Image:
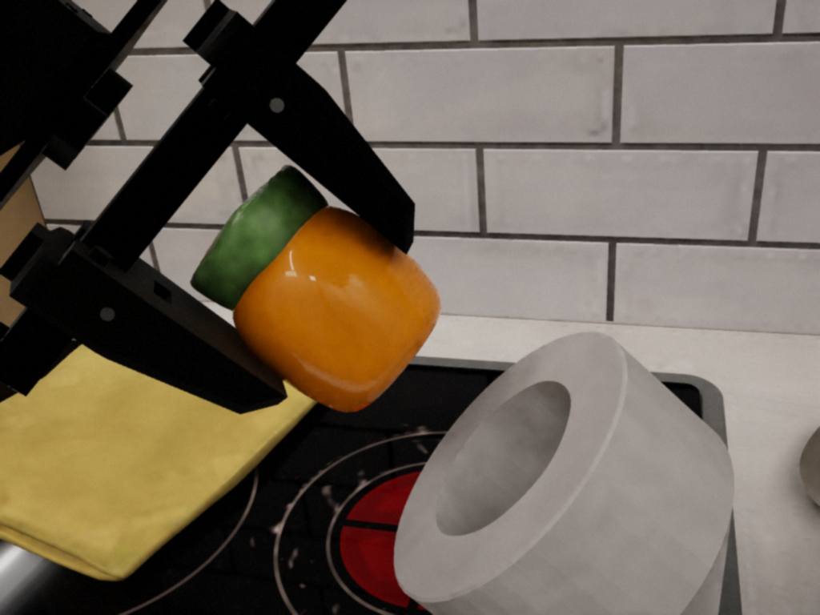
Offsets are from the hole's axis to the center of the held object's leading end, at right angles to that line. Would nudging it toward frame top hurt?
Yes
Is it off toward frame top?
Yes
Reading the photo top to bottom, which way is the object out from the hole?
Toward the top
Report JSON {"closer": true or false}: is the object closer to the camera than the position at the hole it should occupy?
{"closer": false}
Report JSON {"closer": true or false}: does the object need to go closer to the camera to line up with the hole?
{"closer": true}
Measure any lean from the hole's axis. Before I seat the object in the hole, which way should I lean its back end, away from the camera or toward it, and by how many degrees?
Toward the camera, by 8 degrees.
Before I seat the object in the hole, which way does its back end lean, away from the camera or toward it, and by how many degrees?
Away from the camera, by 8 degrees.
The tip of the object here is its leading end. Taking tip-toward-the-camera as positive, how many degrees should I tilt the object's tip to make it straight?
-8 degrees
